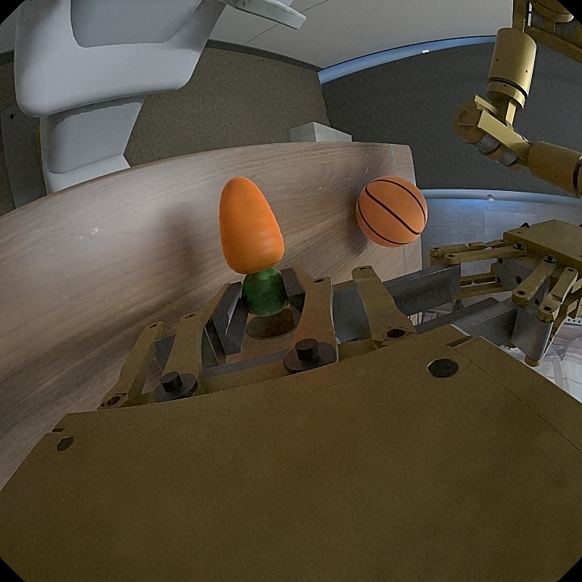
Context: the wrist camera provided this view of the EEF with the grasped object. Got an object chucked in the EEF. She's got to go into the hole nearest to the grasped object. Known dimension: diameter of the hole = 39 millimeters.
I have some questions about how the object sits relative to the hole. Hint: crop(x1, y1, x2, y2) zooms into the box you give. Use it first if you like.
crop(140, 100, 440, 400)
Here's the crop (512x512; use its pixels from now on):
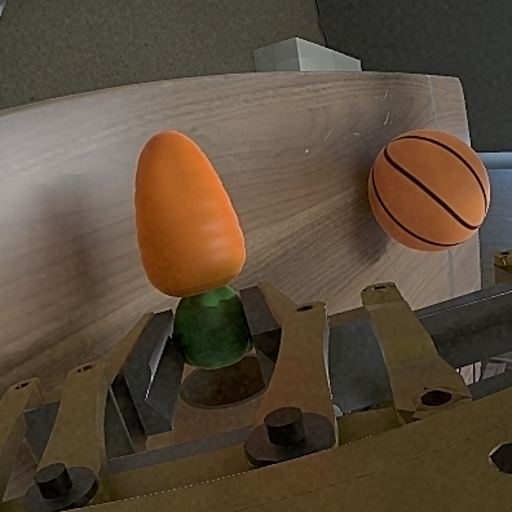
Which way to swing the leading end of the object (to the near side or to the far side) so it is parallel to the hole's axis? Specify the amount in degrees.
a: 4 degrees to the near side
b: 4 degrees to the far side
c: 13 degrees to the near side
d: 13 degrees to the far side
d
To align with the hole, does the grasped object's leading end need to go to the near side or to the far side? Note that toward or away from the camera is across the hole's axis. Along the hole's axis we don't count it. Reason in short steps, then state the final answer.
Leading end at [223, 364], hole at [228, 379]
Gap along the axis ≈ 11.1 mm
Pushed straight in, it lands at [230, 387]
Its miss has a component of 8.9 px to the near side
Scale that way ≈ 1.19 px/mm
Offset = 8.9 / 1.19 = 7.5 mm
=> Far side
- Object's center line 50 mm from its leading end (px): [190, 241]
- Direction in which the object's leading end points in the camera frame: [0.24, 0.95, 0.18]
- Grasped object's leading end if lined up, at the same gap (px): [222, 356]
